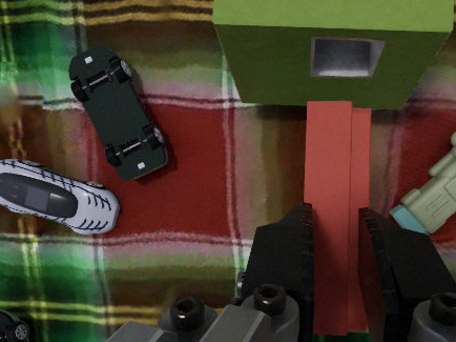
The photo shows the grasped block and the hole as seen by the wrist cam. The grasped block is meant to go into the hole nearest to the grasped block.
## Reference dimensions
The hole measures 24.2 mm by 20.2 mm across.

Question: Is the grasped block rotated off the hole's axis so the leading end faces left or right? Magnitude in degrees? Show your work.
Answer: Leading end at (339, 115)
50 mm back along its center line: (334, 273)
If it were straight, that would be at (331, 273)
The difference has a component of 3.4 px right
At about 3.29 px/mm, that's 3.4 / 3.29 = 1.0 mm
Its rear end leans asin(1.0 / 50) = 1° that way, so its leading end points left
Final answer: left, 1°
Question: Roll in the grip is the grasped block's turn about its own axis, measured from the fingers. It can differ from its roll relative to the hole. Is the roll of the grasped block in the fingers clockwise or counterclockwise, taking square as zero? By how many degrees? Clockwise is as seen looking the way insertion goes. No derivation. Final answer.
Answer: counterclockwise, 6°
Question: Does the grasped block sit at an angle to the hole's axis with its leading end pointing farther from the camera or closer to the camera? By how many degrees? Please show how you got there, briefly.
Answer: If it were straight, the grasped block would be seen about 70° from end-on
It's seen about 69° from end-on
Its rear end leans 70 - 69 = 1° closer to the camera, so its leading end points farther from the camera
Final answer: farther, 1°
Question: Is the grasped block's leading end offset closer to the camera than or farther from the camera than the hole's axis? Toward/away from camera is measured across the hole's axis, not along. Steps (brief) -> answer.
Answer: Leading end at (339, 115), hole at (344, 59)
Gap along the axis ≈ 21.3 mm
Pushed straight in, it lands at (342, 51)
Its miss has a component of 8.5 px closer to the camera
Scale that way ≈ 1.53 px/mm
Offset = 8.5 / 1.53 = 5.6 mm
Final answer: closer
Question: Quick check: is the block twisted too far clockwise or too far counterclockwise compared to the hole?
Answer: counterclockwise
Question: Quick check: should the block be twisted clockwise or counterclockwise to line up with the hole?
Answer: clockwise
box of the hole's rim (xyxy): [313, 39, 381, 77]
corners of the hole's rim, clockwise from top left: (315, 39), (381, 41), (368, 77), (313, 75)
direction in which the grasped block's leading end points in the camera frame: [0.04, -0.99, 0.10]
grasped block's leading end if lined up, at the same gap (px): (341, 121)
